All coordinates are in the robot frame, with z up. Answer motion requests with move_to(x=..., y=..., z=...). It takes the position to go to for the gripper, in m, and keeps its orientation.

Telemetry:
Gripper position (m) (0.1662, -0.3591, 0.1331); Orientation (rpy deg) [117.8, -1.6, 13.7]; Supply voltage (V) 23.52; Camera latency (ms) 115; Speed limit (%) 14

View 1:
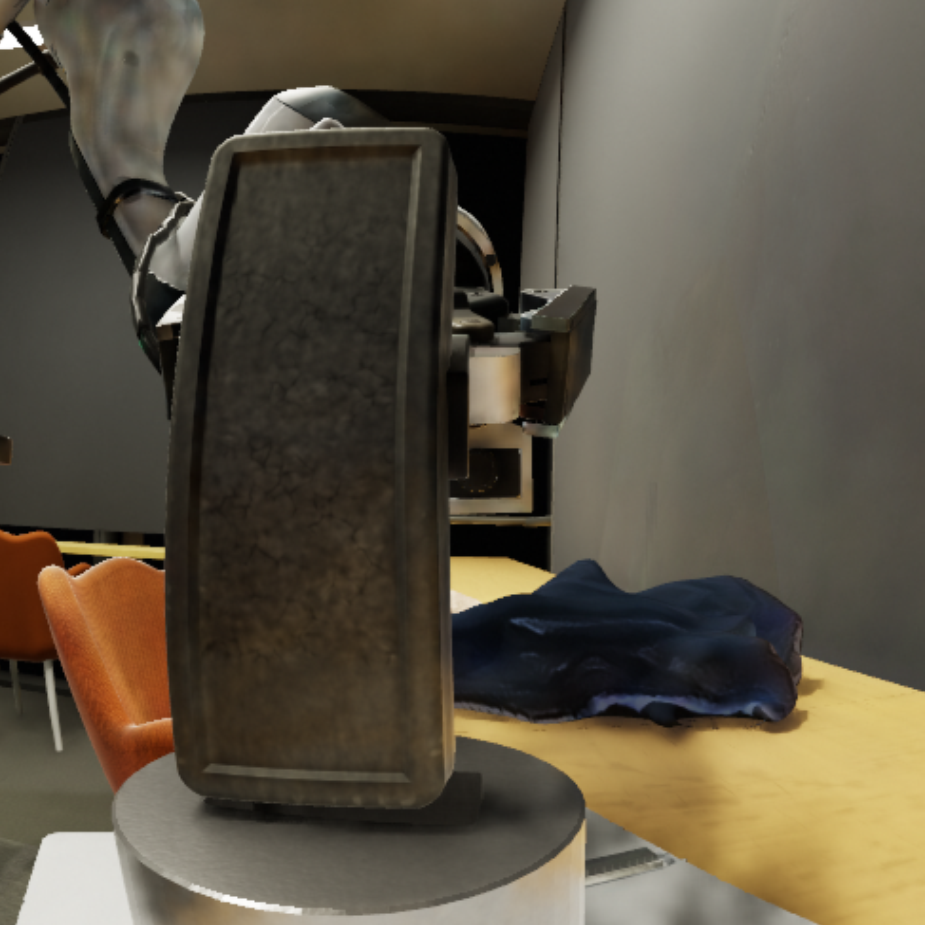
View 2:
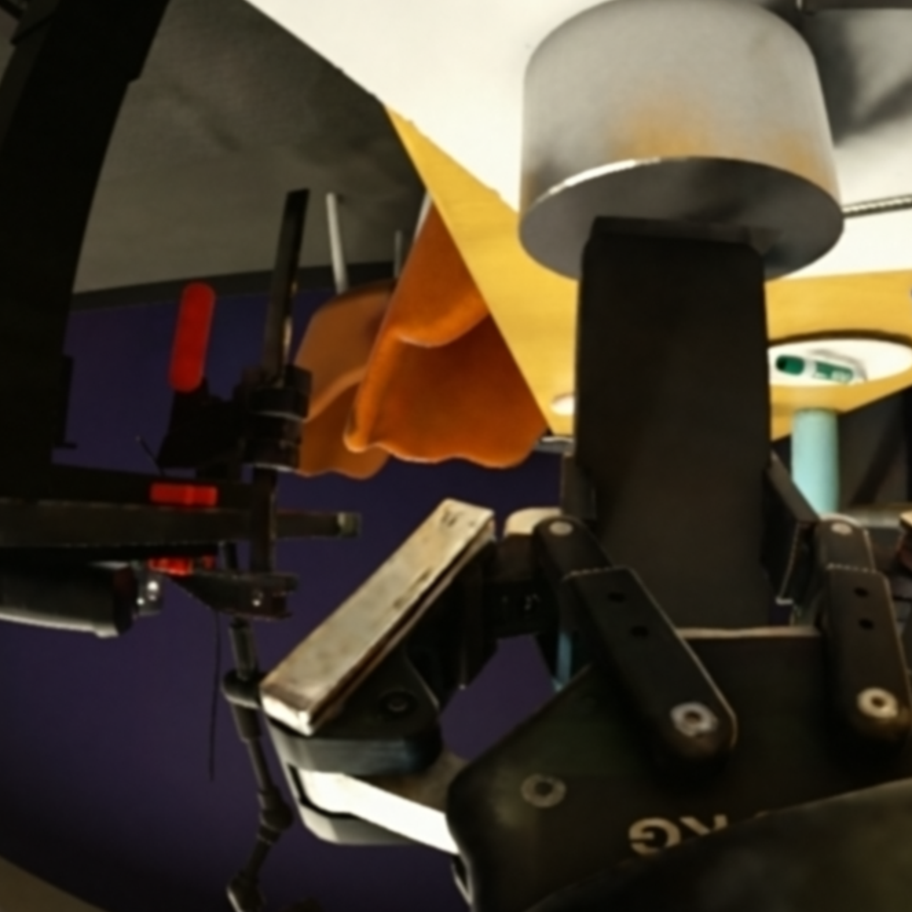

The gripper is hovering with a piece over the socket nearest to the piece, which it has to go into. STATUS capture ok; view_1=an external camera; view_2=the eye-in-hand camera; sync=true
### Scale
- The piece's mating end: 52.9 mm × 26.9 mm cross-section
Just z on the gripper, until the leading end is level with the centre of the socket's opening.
move_to(x=0.1662, y=-0.3591, z=0.1310)
